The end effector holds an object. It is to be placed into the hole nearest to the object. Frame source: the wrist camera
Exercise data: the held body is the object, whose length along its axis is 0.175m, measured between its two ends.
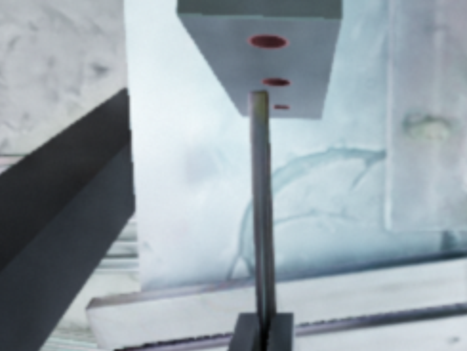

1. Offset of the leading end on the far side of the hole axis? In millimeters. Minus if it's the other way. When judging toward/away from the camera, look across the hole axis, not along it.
-0.5

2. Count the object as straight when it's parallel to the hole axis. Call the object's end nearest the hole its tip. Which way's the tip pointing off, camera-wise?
Toward the camera.

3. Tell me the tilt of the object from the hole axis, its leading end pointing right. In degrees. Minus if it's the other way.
-5

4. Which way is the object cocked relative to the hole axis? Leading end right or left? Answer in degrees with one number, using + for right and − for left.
-5

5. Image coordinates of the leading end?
[258, 90]

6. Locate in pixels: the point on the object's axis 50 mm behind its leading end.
[264, 257]

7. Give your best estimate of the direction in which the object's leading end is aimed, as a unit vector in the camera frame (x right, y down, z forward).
[-0.03, -1.00, -0.03]

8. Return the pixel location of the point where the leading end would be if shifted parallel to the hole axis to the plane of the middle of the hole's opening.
[258, 81]

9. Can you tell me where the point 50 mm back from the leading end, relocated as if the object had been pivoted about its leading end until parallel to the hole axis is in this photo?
[248, 267]

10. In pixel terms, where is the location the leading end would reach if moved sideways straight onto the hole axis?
[275, 91]

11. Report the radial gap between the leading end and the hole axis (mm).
5.3 mm
